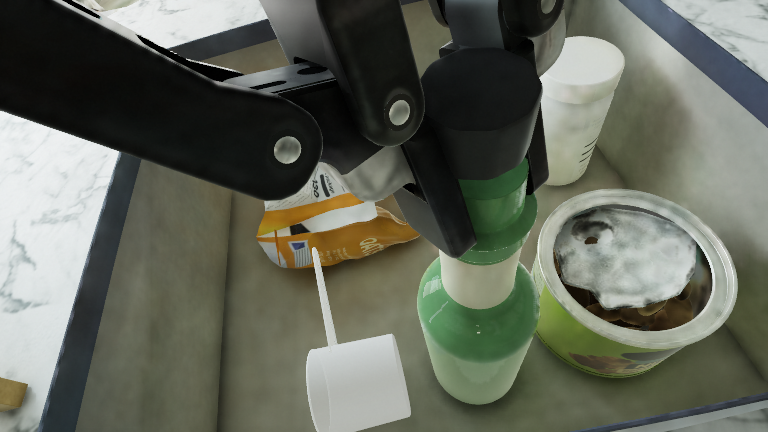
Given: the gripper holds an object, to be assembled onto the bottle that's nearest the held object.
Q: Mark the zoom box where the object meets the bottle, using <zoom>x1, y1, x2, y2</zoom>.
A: <zoom>370, 40, 570, 240</zoom>
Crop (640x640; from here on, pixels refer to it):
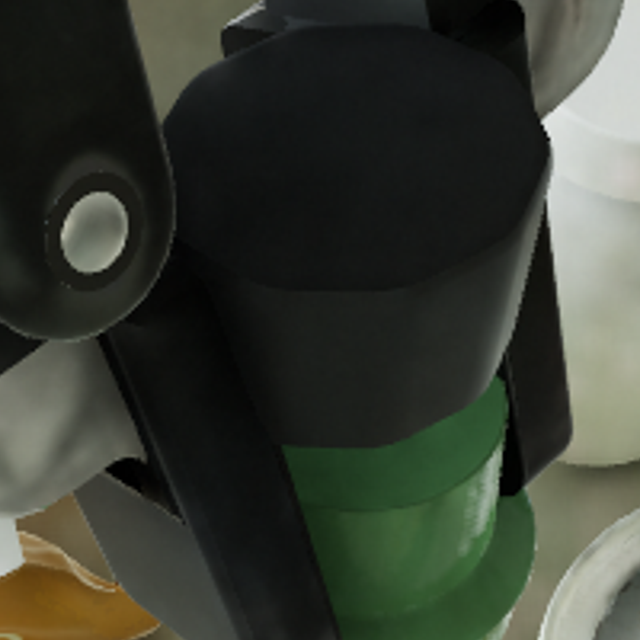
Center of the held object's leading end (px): (333, 316)
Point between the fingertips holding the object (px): (343, 527)
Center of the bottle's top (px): (362, 400)
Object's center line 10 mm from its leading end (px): (339, 205)
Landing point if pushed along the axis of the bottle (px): (331, 408)
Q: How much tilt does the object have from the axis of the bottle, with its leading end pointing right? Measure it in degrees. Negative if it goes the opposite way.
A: -1
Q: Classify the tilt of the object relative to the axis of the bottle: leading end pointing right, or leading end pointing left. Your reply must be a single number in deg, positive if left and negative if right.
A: 1
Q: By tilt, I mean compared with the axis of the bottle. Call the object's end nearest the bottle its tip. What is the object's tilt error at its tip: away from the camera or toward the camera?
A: The tip is off by 4° away from the camera.
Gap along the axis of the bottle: 9 mm
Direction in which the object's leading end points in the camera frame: [0.16, 0.50, 0.85]
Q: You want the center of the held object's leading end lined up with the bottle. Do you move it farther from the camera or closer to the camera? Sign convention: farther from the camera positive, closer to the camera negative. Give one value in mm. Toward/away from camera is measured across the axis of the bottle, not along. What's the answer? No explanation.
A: 1
